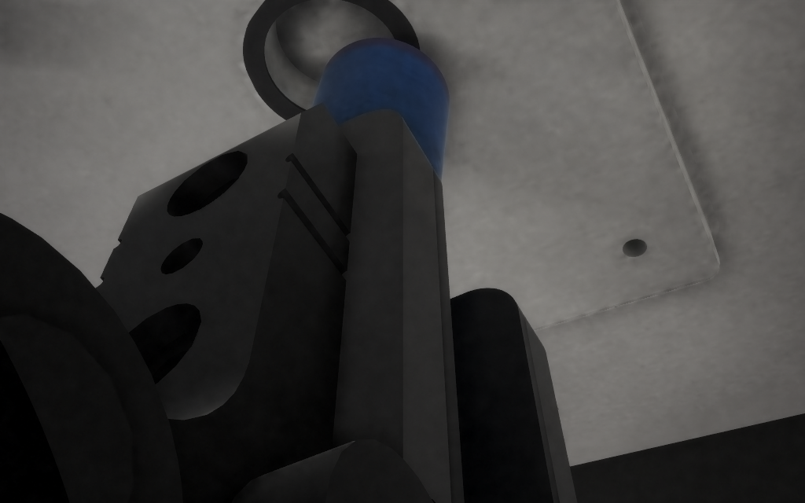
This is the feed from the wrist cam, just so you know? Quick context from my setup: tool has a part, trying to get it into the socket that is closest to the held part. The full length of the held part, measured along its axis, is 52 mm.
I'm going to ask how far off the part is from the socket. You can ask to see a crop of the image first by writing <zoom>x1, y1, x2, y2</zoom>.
<zoom>200, 0, 660, 460</zoom>
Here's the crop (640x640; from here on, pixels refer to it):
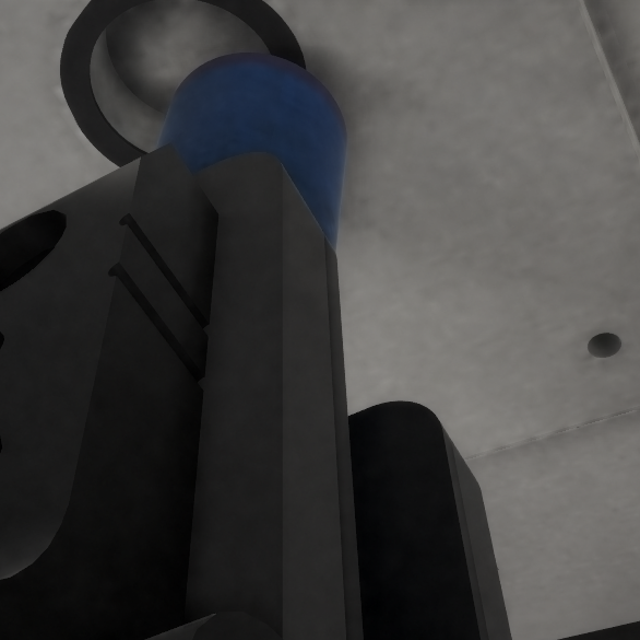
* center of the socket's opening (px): [183, 85]
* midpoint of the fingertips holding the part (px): [237, 443]
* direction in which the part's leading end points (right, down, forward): [0.10, -0.66, 0.74]
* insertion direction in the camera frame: [0.08, -0.66, 0.75]
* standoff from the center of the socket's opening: 4.8 mm
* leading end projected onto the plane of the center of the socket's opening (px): [263, 106]
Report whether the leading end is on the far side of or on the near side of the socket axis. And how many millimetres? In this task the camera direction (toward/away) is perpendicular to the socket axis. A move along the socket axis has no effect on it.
0.0 mm
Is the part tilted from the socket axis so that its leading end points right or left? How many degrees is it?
1.1° right
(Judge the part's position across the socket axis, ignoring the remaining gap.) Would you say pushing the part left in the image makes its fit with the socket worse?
No
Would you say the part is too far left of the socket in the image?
No
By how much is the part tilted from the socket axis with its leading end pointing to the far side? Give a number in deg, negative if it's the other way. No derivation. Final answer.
-0.7
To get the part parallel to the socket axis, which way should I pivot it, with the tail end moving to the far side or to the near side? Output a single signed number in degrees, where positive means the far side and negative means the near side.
-0.7
